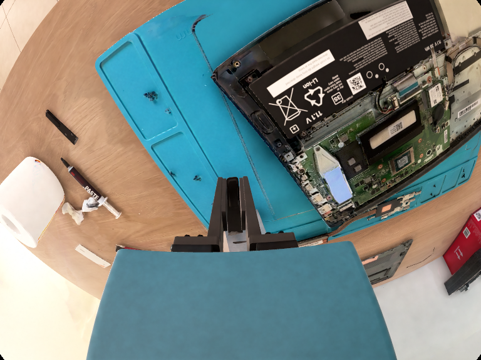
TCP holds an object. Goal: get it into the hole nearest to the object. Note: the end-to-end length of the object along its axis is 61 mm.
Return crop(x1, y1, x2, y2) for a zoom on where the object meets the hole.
crop(170, 170, 270, 270)
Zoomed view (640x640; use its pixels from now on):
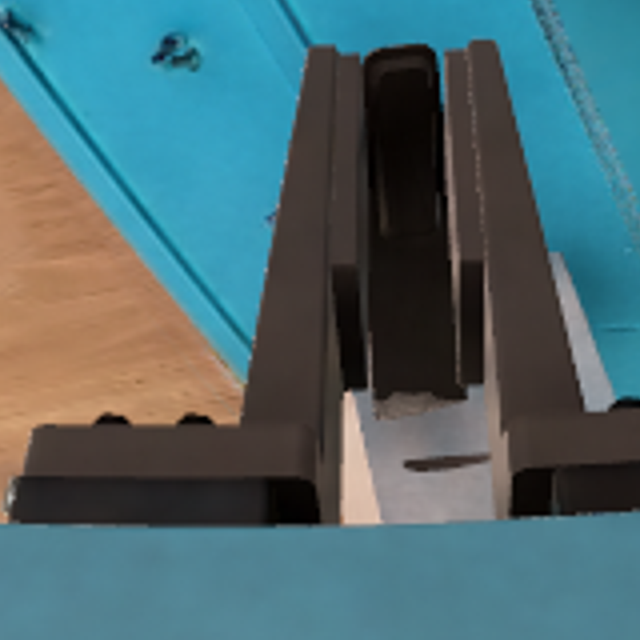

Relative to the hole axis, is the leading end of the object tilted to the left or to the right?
right

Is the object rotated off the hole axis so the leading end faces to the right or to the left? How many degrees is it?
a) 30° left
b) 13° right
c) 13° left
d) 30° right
b

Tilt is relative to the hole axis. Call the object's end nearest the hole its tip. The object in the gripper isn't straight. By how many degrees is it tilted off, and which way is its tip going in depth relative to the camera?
17°, tip toward the camera

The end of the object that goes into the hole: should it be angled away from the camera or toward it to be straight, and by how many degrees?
Away from the camera, 17°

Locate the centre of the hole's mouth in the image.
[450, 462]

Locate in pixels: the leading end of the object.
[420, 415]

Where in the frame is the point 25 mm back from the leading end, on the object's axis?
[413, 277]

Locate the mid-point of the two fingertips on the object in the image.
[405, 113]

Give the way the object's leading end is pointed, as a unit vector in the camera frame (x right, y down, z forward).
[0.03, 0.94, 0.35]

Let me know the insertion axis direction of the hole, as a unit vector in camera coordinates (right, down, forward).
[-0.14, 0.77, 0.62]

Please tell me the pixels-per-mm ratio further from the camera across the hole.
4.9

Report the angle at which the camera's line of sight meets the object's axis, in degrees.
54

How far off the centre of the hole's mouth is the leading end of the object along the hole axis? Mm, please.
13.6 mm

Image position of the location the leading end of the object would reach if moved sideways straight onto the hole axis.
[462, 415]

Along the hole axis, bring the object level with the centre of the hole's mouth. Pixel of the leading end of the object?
[410, 462]

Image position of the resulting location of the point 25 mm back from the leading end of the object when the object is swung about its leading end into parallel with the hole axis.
[442, 314]
